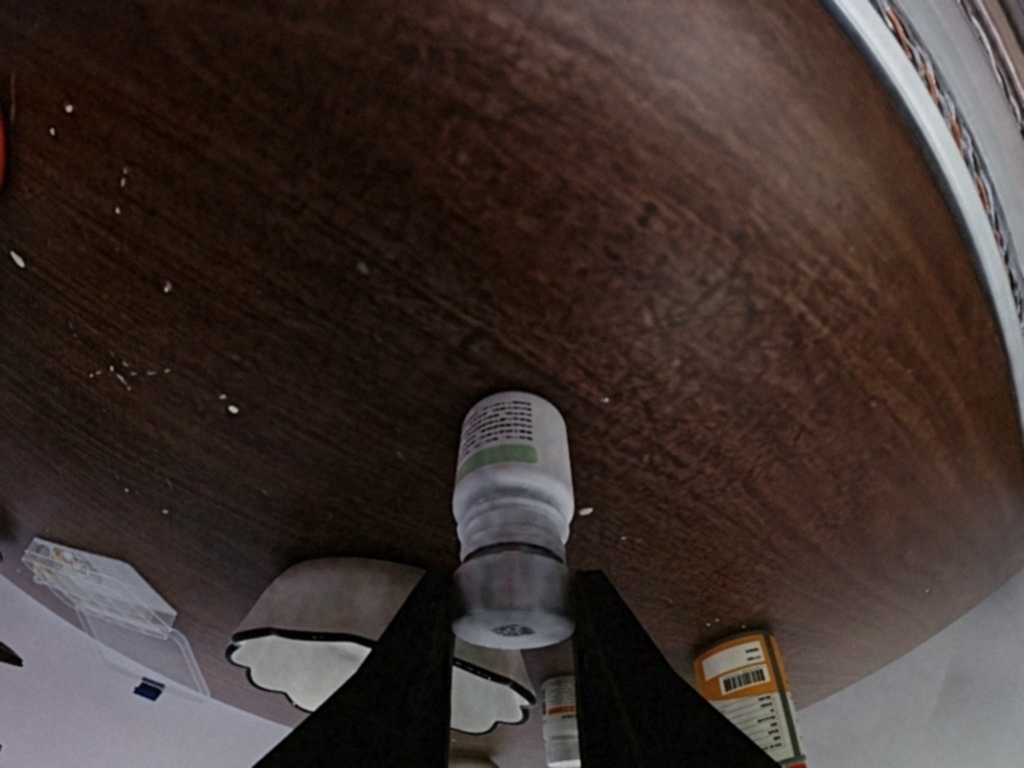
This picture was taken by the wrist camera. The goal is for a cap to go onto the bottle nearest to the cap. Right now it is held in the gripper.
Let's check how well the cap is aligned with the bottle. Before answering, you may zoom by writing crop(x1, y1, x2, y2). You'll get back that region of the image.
crop(440, 510, 660, 730)
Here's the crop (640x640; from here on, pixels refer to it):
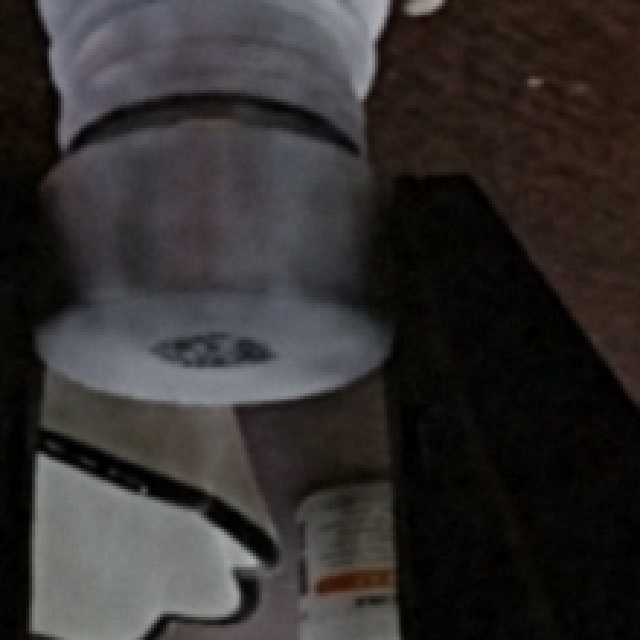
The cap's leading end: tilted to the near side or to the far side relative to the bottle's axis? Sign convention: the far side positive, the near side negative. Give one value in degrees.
-5
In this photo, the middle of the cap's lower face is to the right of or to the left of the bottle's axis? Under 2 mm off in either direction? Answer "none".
none
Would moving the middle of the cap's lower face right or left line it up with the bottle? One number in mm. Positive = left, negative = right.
0
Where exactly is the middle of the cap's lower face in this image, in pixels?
(213, 205)
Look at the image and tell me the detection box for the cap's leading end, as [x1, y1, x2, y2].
[37, 122, 390, 271]
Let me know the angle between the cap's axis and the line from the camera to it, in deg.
64°
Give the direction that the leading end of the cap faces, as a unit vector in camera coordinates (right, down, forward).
[0.00, -0.65, 0.76]
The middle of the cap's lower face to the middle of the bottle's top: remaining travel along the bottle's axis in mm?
2 mm
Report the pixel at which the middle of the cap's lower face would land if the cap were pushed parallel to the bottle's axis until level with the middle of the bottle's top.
(214, 182)
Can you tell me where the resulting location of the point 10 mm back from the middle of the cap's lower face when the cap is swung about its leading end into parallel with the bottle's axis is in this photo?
(212, 325)
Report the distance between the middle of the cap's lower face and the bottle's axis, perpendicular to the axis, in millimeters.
0 mm
